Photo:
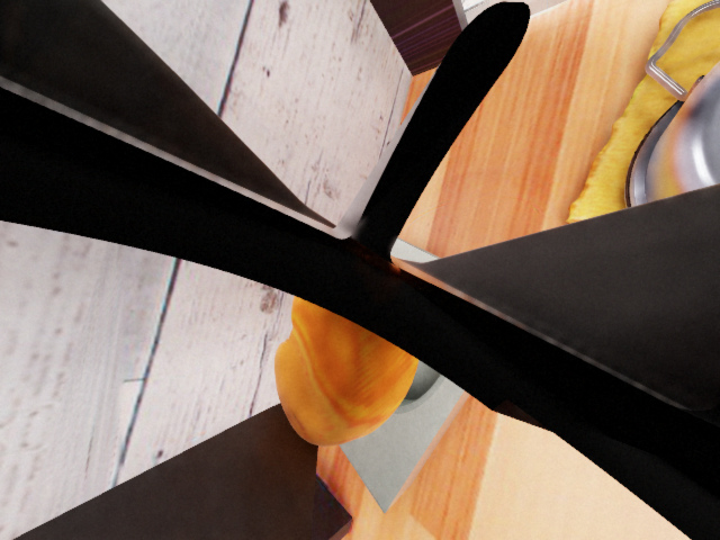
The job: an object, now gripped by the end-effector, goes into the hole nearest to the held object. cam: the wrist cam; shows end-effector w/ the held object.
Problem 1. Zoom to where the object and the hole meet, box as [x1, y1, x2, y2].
[260, 190, 610, 540]
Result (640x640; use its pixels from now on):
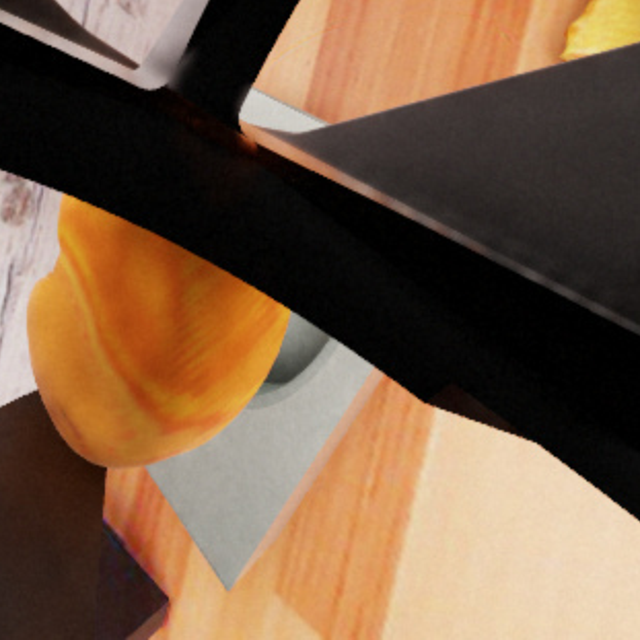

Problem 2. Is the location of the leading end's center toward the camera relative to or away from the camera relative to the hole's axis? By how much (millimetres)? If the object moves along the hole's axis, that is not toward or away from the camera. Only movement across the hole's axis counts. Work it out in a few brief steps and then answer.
Leading end at (176, 281), hole at (256, 275)
Gap along the axis ≈ 49.5 mm
Pushed straight in, it lands at (285, 272)
Its miss has a component of 29.0 px toward the camera
Scale that way ≈ 3.09 px/mm
Offset = 29.0 / 3.09 = 9.4 mm
Final answer: toward, 9.4 mm

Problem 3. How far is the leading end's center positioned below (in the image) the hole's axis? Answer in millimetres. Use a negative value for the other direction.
-0.1

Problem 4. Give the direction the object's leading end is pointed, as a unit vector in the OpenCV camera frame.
[0.61, 0.16, 0.77]

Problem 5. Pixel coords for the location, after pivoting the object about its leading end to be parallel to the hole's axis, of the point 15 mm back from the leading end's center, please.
(122, 286)
